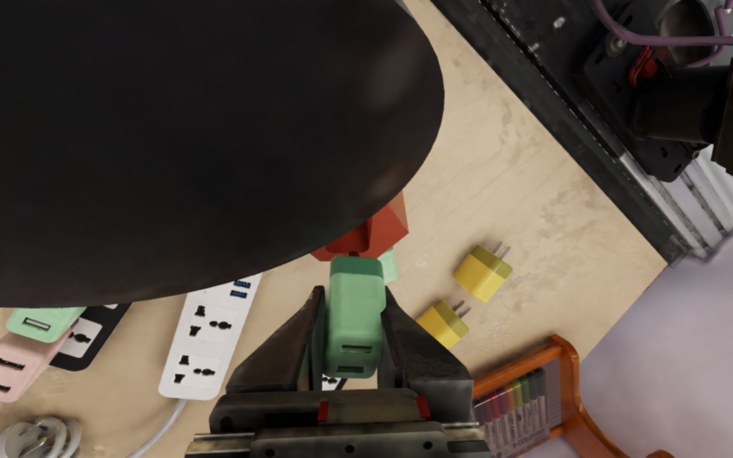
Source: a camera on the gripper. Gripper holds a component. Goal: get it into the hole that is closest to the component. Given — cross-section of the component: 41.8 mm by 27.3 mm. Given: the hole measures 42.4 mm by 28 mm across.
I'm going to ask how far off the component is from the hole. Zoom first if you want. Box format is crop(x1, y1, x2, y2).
crop(200, 170, 470, 440)
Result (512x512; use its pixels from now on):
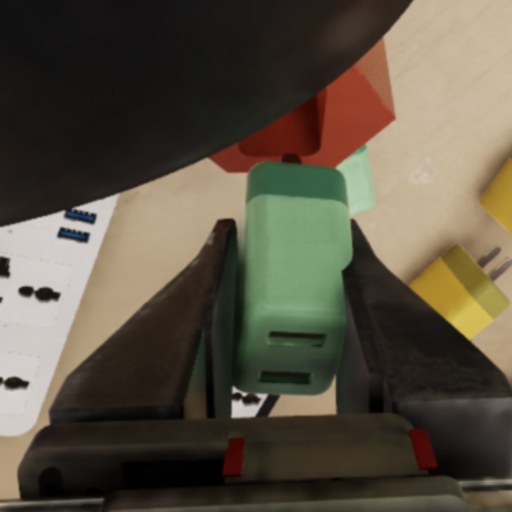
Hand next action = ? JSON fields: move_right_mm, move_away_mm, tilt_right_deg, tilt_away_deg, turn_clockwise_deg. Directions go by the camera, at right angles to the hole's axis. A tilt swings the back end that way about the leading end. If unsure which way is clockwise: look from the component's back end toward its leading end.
{"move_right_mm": -2.1, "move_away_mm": -3.7, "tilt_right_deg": 1, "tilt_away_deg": 14, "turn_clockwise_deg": -7}
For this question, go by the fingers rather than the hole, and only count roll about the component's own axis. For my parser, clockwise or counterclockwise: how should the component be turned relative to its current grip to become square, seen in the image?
counterclockwise
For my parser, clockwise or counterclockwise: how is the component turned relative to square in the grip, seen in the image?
clockwise
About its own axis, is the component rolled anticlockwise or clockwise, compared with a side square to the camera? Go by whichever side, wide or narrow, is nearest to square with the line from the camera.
Clockwise
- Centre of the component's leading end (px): [288, 169]
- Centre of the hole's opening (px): [280, 121]
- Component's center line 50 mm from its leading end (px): [290, 314]
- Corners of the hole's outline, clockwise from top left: [232, 80], [328, 79], [319, 156], [238, 157]
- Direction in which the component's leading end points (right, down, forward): [-0.04, -0.65, 0.76]
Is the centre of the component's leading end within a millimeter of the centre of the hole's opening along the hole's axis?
No
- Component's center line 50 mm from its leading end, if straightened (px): [292, 334]
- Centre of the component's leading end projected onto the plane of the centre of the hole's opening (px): [286, 128]
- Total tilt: 13.7 degrees
